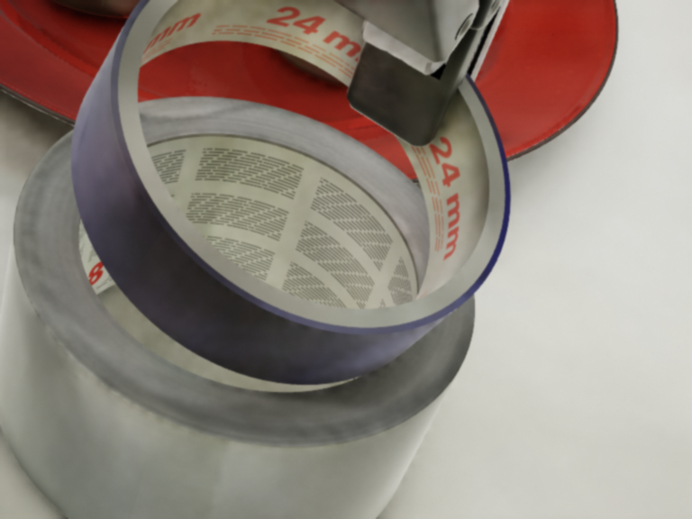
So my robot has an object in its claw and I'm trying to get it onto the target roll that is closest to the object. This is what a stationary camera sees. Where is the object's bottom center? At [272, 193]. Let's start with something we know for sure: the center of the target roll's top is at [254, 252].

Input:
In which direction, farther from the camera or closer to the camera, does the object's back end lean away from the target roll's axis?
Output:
closer
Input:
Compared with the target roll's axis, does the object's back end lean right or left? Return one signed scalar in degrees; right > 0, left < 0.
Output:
13
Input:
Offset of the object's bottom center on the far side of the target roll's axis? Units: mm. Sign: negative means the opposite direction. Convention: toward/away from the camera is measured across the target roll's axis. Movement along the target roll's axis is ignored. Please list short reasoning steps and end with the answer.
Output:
Bottom at [272, 193], target roll at [254, 252]
Gap along the axis ≈ 17.2 mm
Pushed straight on, it lands at [253, 248]
Its miss has a component of 2.8 px farther from the camera
Scale that way ≈ 3.17 px/mm
Offset = 2.8 / 3.17 = 0.9 mm
=> 0.9
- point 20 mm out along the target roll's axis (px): [276, 187]
